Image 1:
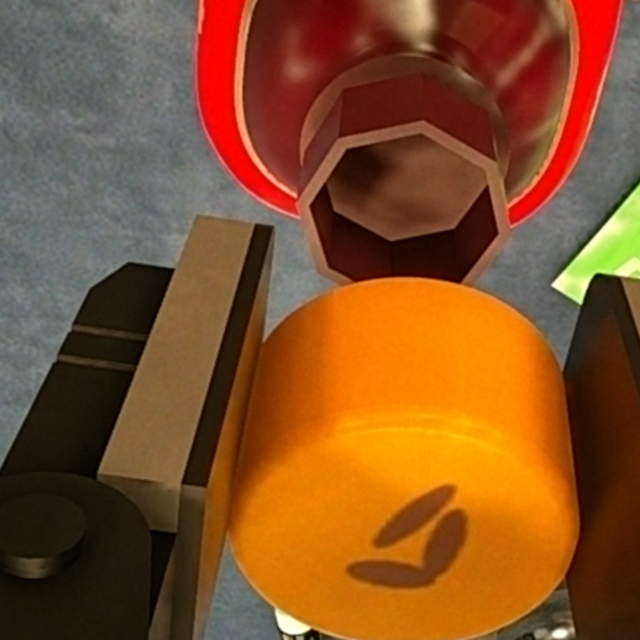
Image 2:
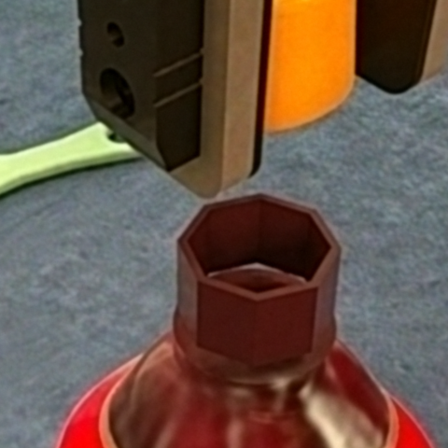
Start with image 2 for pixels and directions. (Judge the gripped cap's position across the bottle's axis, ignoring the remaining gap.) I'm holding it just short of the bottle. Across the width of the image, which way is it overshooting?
To the left.
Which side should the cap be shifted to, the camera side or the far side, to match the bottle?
The camera side, 2.2 mm.
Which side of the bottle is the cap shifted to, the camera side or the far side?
The far side, 2.2 mm.
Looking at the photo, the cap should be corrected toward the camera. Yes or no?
Yes
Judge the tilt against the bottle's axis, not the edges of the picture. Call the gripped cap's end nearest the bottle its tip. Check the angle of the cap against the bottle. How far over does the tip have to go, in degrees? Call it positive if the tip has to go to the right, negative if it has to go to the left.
-4°
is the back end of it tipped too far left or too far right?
left
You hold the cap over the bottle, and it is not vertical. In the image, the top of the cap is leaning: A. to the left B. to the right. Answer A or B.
A
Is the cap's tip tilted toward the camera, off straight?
Yes.
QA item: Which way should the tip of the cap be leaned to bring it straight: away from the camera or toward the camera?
The tip should be leaned 3° away from the camera.
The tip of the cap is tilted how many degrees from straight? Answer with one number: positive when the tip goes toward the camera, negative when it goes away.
+3°
